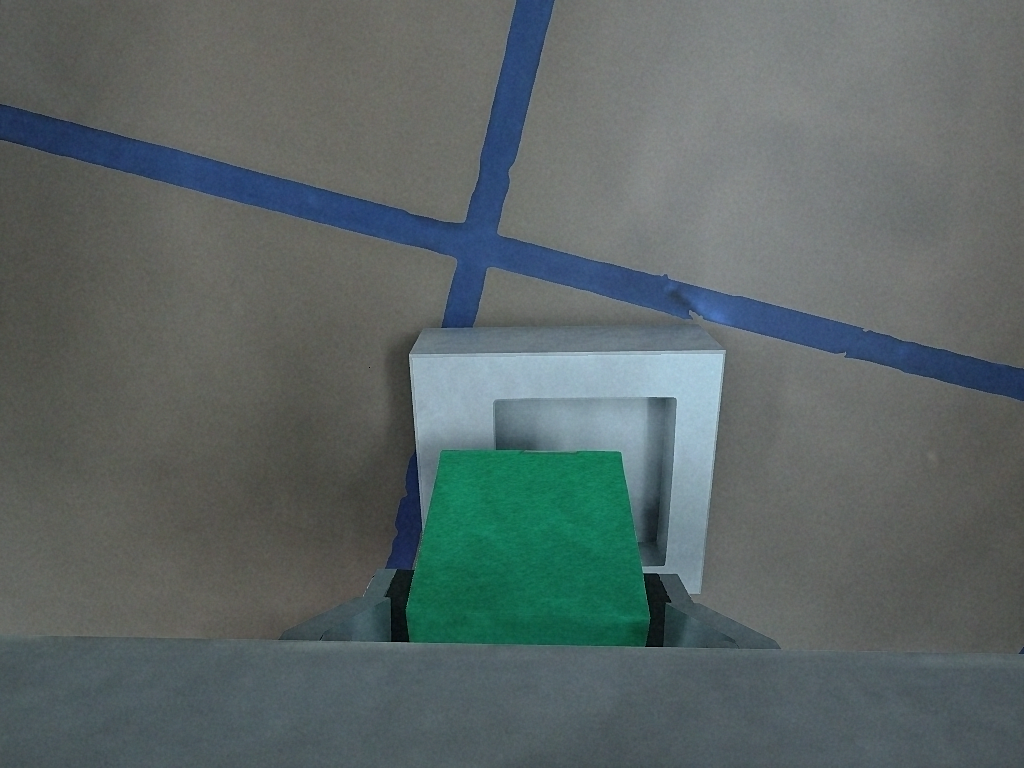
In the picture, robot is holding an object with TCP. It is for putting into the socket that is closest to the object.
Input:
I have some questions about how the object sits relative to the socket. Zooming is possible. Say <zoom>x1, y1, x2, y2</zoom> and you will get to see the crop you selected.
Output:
<zoom>360, 270, 840, 750</zoom>
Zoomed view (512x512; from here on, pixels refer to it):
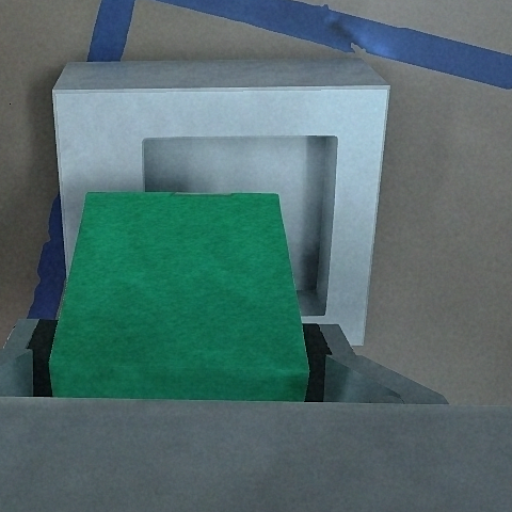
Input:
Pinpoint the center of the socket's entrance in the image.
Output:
[237, 231]
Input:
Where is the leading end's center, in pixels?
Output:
[181, 271]
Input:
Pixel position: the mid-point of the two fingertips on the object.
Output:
[177, 347]
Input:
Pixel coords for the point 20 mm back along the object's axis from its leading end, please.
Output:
[182, 333]
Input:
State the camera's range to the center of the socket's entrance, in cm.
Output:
18.7 cm
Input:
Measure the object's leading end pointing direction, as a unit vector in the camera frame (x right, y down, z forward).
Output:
[0.01, -0.52, 0.85]
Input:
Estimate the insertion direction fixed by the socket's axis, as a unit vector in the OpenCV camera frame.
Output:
[0.01, -0.34, 0.94]
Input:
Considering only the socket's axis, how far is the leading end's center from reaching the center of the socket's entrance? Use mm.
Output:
13.4 mm
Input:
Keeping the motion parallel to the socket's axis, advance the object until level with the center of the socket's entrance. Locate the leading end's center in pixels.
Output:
[180, 245]
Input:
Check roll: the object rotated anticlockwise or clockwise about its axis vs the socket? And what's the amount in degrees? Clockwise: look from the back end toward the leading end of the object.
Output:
Clockwise, 1°
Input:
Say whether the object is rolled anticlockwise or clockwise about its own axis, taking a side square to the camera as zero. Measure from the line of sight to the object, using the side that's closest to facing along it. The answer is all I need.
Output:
Clockwise
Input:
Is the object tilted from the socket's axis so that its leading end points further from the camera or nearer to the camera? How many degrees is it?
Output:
Nearer, 11°
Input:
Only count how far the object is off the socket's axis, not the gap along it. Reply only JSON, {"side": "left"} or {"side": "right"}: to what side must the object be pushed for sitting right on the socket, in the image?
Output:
{"side": "right"}
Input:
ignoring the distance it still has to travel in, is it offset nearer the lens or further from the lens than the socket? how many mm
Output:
further from the lens, 2.4 mm
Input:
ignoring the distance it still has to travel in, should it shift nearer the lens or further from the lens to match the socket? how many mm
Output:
nearer the lens, 2.4 mm
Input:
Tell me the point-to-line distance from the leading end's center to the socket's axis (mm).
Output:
16.2 mm
